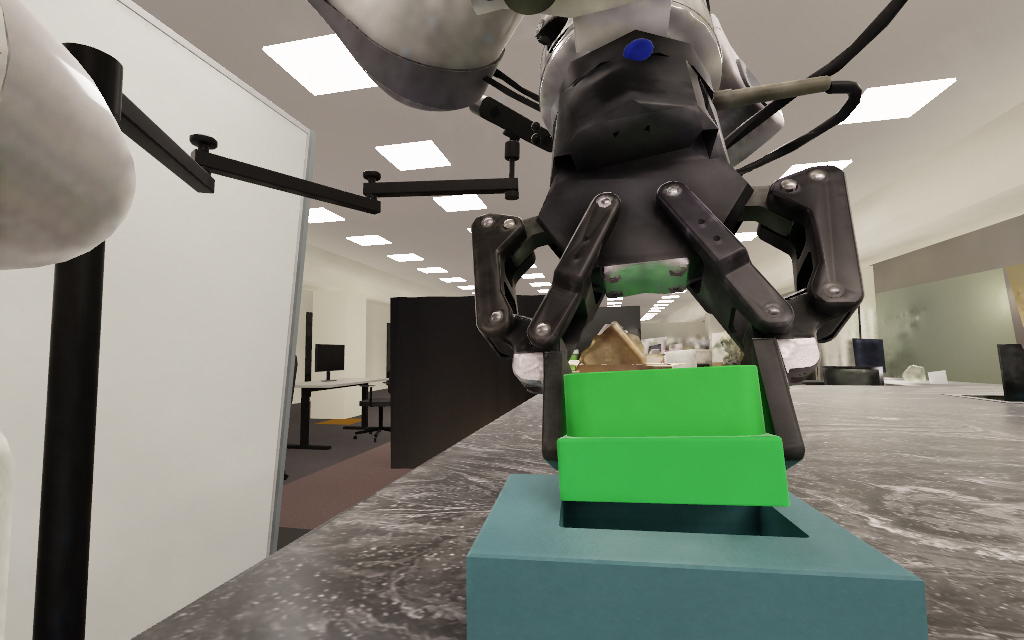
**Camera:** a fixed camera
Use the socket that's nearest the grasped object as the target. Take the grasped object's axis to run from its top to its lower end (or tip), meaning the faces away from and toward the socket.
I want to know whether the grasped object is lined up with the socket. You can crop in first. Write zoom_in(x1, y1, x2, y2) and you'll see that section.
zoom_in(480, 190, 930, 640)
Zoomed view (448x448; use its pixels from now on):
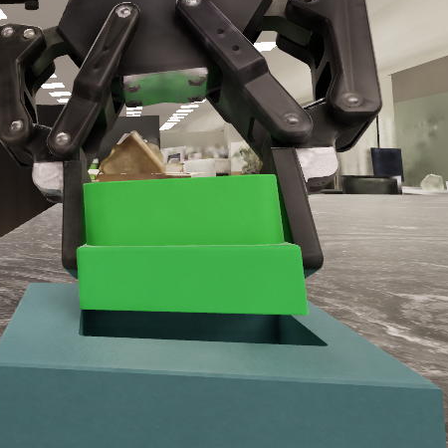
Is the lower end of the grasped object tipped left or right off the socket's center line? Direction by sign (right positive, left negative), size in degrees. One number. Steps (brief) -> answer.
Lower end at (184, 300)
30 mm back along its center line: (175, 206)
If it were straight, that would be at (180, 206)
The difference has a component of 5.1 px left
At about 3.18 px/mm, that's 5.1 / 3.18 = 1.6 mm
Its top leans asin(1.6 / 30) = 3° that way, so its lower end points right
So: 3
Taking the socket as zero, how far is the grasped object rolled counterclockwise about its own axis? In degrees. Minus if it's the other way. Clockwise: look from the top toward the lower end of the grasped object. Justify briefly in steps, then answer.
Across its lower end, its midline runs from (86, 298) to (293, 303)
Matched to the socket, that would run from (85, 301) to (288, 300)
So it's rolled about 8° clockwise
So: -8
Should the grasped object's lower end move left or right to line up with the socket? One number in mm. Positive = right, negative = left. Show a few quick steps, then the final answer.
Lower end at (184, 300), socket at (186, 318)
Gap along the axis ≈ 4.9 mm
Pushed straight in, it lands at (184, 316)
Its miss has a component of 1.7 px left
Scale that way ≈ 3.33 px/mm
Offset = 1.7 / 3.33 = 0.5 mm
So: 0.5
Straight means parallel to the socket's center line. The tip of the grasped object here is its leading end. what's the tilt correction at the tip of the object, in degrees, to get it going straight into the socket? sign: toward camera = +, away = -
-5°
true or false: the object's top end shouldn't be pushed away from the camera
true
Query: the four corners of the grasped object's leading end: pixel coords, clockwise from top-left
(93, 290), (280, 292), (310, 315), (79, 309)
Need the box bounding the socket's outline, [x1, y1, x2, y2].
[78, 298, 330, 346]
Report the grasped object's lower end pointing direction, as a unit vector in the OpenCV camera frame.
[0.04, 0.98, -0.17]
